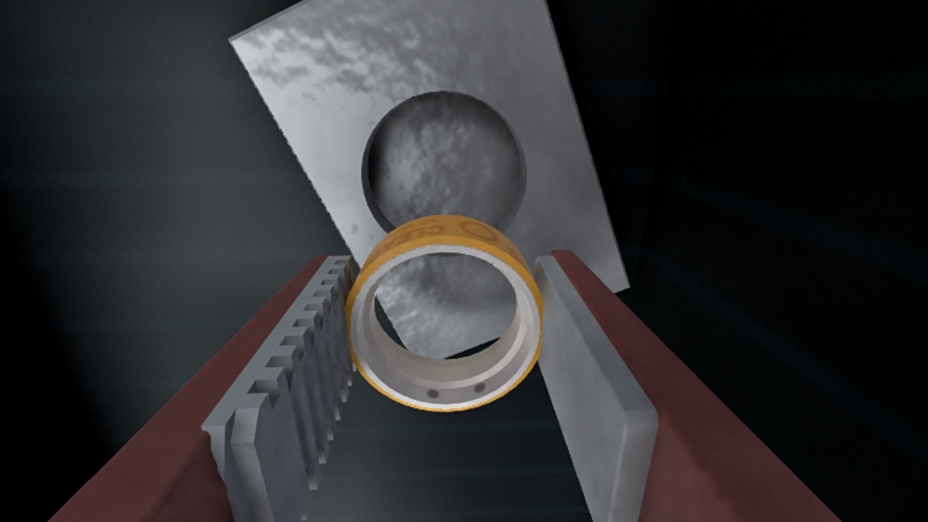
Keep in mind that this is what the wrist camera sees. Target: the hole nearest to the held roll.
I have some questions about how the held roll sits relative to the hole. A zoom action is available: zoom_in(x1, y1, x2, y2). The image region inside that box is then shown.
zoom_in(330, 40, 790, 500)
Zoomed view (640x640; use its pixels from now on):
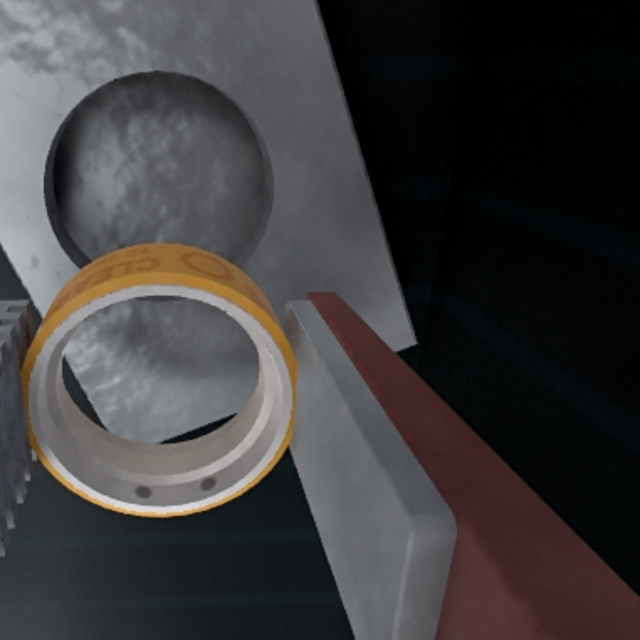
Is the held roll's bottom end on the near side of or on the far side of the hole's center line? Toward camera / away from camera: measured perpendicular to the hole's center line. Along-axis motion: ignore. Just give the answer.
Far side
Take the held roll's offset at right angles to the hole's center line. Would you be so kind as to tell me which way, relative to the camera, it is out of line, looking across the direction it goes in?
Away from the camera
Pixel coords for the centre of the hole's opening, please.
(159,195)
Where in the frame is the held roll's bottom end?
(161,357)
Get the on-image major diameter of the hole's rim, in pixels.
232 px
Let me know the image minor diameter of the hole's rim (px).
228 px
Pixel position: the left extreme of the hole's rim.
(43,195)
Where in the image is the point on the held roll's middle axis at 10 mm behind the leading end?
(161,394)
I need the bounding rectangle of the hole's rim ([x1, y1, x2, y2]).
[43, 71, 273, 301]
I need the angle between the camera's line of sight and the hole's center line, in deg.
11 degrees
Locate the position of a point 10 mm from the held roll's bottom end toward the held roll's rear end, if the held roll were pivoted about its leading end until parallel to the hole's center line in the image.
(161,394)
